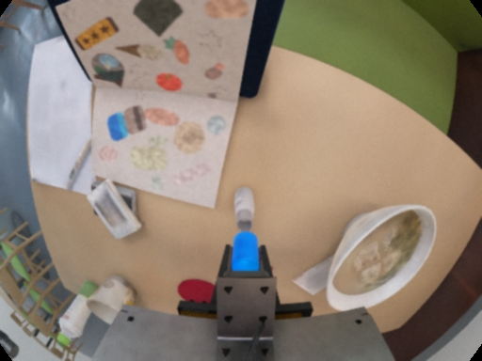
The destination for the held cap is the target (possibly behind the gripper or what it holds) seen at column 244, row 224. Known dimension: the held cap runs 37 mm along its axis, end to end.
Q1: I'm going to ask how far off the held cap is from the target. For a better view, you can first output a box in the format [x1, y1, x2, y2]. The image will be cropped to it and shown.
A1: [190, 200, 290, 300]
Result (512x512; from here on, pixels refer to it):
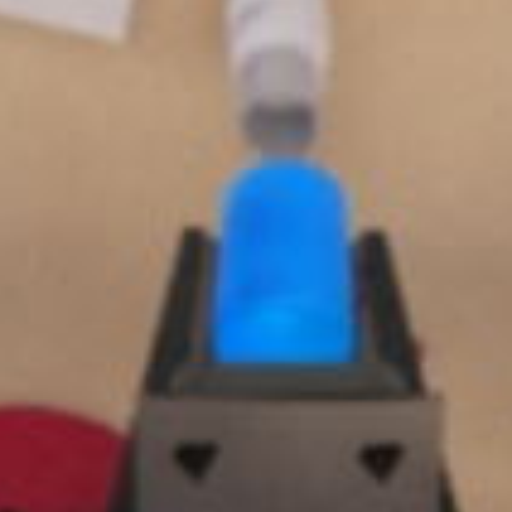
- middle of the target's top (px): (279, 126)
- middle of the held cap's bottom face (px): (284, 208)
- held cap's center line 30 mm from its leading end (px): (283, 319)
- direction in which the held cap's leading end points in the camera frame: [0.02, -0.39, 0.92]
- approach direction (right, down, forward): [0.01, -0.35, 0.94]
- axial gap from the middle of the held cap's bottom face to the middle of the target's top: 24.5 mm
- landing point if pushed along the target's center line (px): (282, 139)
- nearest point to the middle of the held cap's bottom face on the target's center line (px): (281, 195)

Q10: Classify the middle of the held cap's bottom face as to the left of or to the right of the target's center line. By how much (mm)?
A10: right, 0.6 mm

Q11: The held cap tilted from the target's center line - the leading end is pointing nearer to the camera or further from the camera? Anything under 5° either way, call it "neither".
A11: neither
